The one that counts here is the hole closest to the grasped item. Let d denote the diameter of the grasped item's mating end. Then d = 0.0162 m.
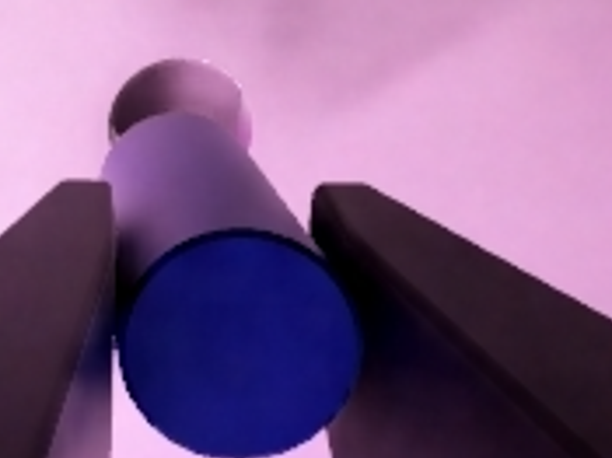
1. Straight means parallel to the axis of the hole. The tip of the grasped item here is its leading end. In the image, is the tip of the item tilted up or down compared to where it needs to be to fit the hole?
down

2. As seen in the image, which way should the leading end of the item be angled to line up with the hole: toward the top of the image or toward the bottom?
top

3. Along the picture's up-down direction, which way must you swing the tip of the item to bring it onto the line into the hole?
Upward

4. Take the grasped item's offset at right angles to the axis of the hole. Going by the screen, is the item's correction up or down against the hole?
The correction is up on the screen.

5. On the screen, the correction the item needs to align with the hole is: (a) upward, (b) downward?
(a) upward

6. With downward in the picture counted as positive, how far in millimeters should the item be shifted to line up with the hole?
-1.1 mm

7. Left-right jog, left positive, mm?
-1.6 mm
